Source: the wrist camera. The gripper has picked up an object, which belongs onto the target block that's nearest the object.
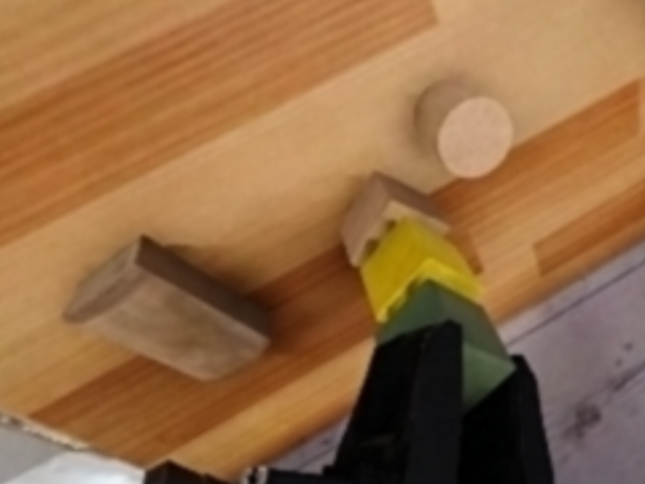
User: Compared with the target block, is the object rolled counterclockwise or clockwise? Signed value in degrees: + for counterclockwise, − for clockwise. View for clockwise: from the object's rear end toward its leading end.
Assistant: -1
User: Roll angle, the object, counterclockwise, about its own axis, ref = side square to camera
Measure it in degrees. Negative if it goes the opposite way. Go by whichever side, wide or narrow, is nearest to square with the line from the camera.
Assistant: 34
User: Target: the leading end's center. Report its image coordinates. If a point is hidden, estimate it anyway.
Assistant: [429, 320]
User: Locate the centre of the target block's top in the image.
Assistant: [433, 305]
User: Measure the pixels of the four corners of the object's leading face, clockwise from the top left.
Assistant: [428, 275], [484, 306], [431, 358], [371, 335]
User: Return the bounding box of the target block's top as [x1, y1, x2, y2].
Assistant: [375, 258, 486, 344]
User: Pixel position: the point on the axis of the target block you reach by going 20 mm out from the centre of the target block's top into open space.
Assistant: [455, 346]
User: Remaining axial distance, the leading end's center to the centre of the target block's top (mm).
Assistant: 4 mm
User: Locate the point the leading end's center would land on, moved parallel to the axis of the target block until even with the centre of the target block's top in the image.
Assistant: [426, 313]
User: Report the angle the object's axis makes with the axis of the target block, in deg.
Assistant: 5 degrees
